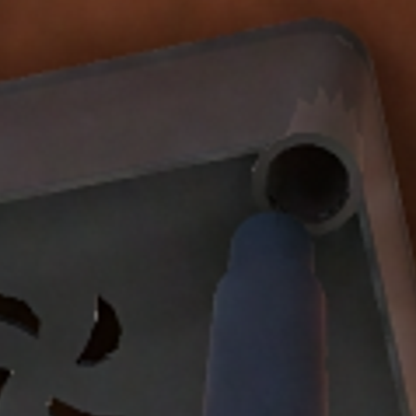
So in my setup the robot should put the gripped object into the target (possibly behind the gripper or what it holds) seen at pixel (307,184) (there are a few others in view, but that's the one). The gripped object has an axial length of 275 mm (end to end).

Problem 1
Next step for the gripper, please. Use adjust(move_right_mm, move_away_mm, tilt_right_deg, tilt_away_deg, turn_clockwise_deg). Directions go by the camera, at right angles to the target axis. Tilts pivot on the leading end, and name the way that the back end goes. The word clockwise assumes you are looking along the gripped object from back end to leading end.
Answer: adjust(4.3, -9.8, -2, -4, 0)
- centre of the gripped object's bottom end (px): (272, 249)
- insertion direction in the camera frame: [0.09, -0.40, 0.91]
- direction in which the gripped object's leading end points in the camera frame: [0.06, -0.46, 0.88]
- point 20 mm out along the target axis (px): (303, 234)
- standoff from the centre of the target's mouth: 0.0027 m
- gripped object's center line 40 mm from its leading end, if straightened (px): (258, 364)
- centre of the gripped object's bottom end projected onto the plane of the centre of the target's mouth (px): (272, 242)
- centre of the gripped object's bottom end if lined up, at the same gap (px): (306, 191)
